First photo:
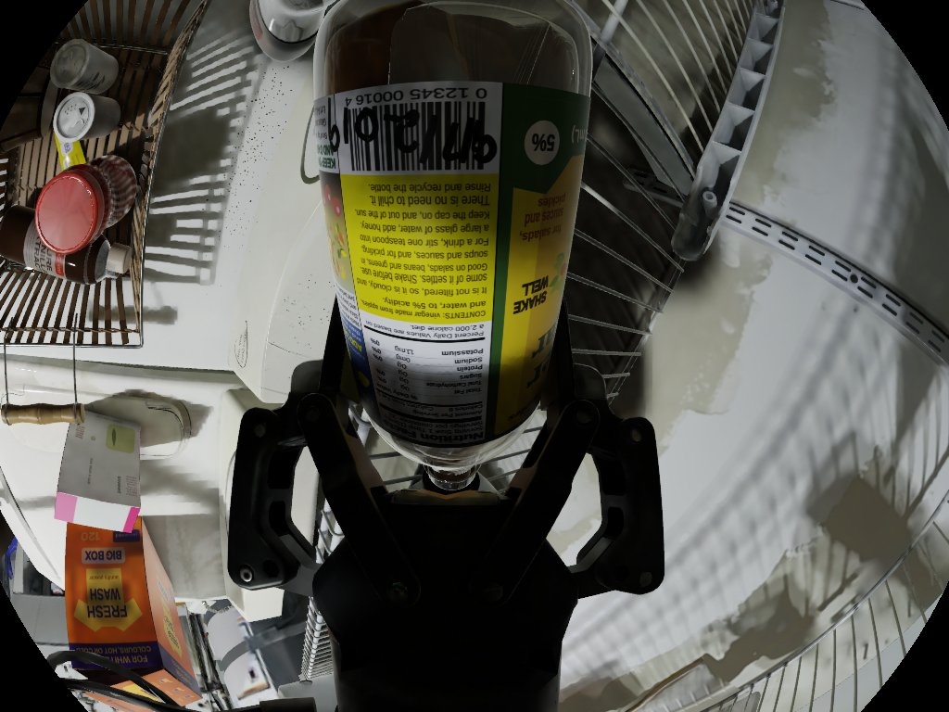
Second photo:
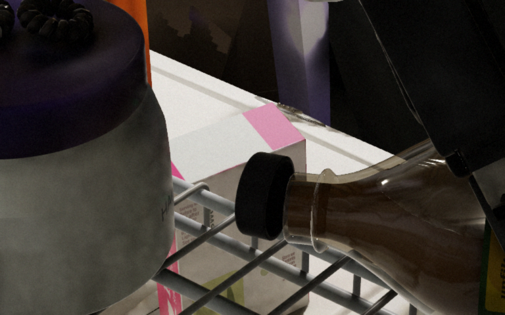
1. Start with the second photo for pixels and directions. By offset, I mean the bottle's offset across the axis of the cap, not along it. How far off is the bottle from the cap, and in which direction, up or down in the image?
2.1 mm down

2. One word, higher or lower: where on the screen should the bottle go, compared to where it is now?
higher

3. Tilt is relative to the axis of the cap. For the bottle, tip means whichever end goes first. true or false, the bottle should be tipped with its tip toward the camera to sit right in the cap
false

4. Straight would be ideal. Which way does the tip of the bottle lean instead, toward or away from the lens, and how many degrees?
Toward the lens, 7°

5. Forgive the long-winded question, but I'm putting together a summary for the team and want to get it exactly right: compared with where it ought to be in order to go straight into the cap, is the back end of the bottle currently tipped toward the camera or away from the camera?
Away

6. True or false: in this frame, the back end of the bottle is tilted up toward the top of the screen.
True

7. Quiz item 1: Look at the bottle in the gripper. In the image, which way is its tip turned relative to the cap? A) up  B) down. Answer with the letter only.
B
